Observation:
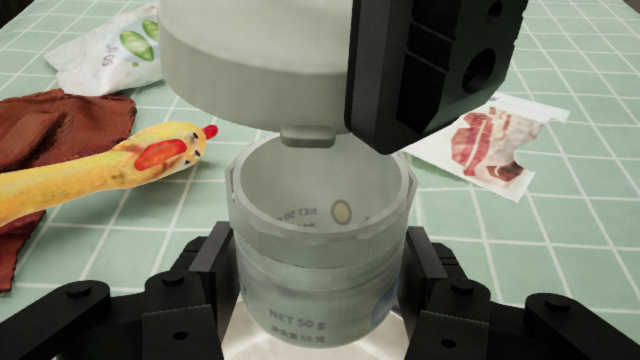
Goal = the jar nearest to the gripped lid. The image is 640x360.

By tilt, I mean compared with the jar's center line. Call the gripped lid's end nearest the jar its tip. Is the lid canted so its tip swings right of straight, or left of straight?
Left

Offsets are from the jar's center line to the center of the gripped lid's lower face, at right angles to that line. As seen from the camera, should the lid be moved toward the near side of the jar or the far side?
far

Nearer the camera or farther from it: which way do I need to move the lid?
Farther from it.

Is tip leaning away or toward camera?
toward

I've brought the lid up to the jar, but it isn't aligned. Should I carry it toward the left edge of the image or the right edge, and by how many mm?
The right edge, 5.9 mm
